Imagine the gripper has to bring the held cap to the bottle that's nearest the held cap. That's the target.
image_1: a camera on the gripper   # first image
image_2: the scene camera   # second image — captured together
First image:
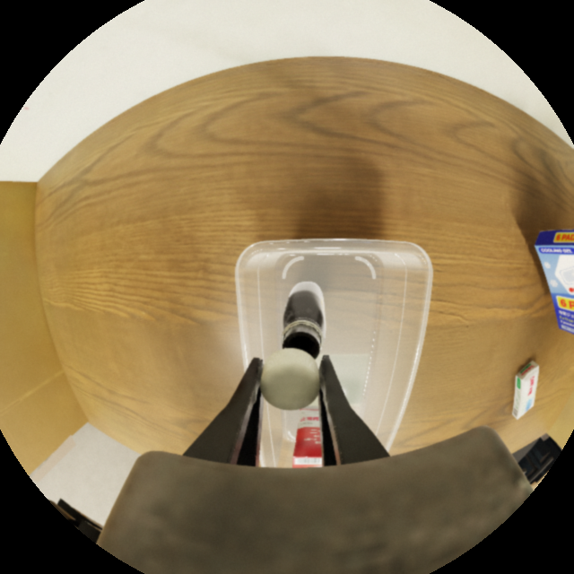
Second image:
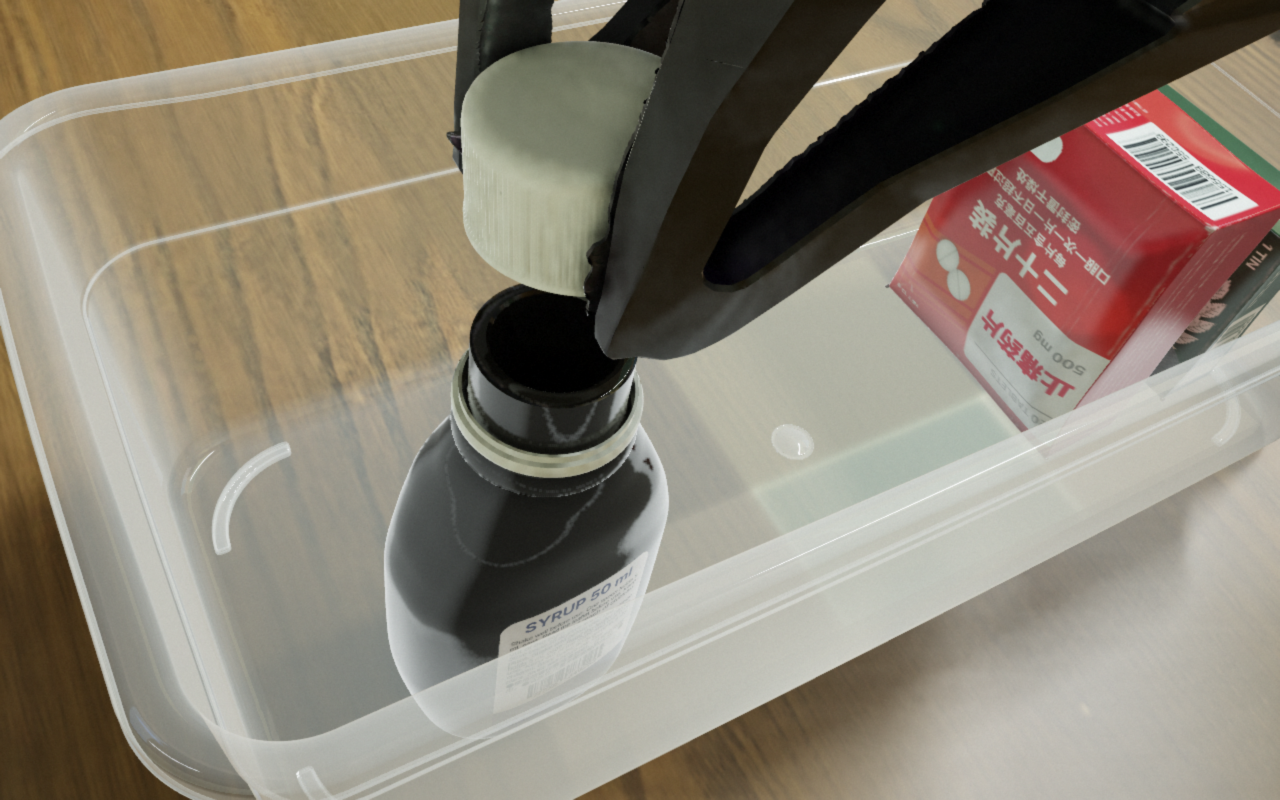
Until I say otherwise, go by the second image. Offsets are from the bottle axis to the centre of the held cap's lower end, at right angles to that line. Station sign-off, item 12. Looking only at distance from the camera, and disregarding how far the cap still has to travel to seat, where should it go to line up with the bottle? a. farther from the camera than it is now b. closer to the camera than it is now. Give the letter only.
a

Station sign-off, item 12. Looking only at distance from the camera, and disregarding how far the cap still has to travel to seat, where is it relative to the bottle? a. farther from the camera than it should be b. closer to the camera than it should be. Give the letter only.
b

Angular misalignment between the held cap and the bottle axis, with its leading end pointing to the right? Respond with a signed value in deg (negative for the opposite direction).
5

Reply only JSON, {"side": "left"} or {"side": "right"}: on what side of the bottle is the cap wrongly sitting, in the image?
{"side": "right"}

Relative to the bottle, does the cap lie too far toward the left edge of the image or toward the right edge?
It lies too far toward the right edge.

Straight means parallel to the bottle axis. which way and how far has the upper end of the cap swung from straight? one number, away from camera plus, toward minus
+4°
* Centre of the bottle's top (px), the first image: [300, 349]
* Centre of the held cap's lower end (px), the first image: [290, 372]
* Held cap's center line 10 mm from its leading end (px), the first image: [290, 382]
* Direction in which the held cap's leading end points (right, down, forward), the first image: [0.04, -0.18, 0.98]
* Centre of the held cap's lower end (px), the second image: [585, 216]
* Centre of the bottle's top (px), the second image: [555, 338]
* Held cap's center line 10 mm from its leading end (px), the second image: [588, 147]
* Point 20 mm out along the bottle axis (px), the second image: [568, 237]
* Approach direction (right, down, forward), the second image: [-0.15, 0.61, 0.78]
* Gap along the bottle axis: 26.7 mm
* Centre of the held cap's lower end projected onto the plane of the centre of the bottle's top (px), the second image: [565, 355]
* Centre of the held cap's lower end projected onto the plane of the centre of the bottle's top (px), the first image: [295, 349]
